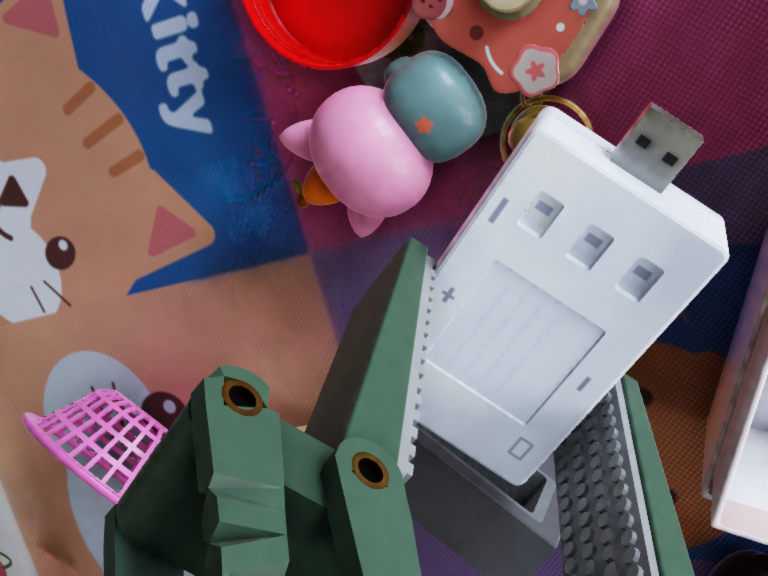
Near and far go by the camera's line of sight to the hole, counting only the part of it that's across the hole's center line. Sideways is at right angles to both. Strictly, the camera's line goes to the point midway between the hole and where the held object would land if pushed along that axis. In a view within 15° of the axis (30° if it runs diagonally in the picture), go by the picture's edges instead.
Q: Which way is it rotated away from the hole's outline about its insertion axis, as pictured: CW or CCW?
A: CCW
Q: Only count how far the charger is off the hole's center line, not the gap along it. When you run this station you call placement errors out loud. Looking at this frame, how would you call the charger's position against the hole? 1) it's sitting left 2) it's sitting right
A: 1
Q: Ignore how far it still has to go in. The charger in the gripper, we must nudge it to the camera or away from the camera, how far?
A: Away from the camera, 24 mm.
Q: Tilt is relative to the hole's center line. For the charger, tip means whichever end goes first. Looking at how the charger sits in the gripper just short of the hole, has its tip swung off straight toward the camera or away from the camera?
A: Its tip has swung 5° away from the camera.
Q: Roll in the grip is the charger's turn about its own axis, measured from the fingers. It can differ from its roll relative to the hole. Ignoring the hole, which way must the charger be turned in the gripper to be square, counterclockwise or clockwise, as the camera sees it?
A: It must be turned counterclockwise in the gripper.
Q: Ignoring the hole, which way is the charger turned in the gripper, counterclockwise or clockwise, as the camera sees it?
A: It's turned clockwise in the gripper.
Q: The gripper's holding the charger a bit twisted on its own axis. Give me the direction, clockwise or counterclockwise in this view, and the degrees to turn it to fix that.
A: Counterclockwise, 11°
